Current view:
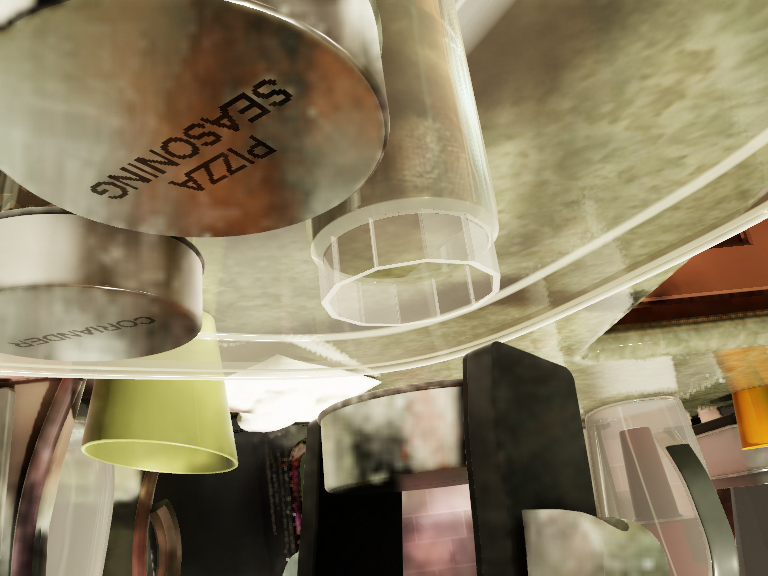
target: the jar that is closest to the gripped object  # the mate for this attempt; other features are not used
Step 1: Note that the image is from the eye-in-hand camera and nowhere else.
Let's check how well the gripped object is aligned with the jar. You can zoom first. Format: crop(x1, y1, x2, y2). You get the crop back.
crop(150, 156, 570, 576)
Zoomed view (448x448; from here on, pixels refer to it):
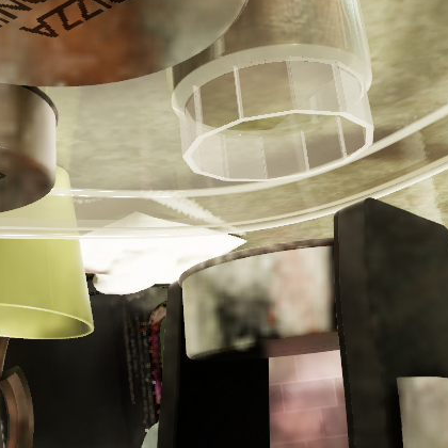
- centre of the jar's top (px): (279, 150)
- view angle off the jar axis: 70 degrees
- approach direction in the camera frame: [-0.11, -0.92, 0.37]
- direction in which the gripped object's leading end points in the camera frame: [-0.10, -0.92, 0.38]
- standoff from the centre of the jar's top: 0.023 m
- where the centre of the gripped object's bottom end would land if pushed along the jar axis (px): (282, 153)
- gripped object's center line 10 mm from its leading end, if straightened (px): (306, 322)

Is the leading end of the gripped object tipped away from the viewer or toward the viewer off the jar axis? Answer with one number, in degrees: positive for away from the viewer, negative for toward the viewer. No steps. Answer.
+1

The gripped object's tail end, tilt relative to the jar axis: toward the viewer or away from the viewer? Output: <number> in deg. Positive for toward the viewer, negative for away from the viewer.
+1

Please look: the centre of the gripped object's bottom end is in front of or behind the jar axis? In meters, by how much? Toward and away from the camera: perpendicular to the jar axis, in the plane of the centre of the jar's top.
behind, 0.002 m

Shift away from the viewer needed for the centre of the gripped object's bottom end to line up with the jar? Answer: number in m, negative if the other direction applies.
-0.002

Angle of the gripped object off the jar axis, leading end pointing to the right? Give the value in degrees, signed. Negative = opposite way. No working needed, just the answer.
+1

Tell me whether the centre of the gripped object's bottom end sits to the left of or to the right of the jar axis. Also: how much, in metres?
right, 0.001 m
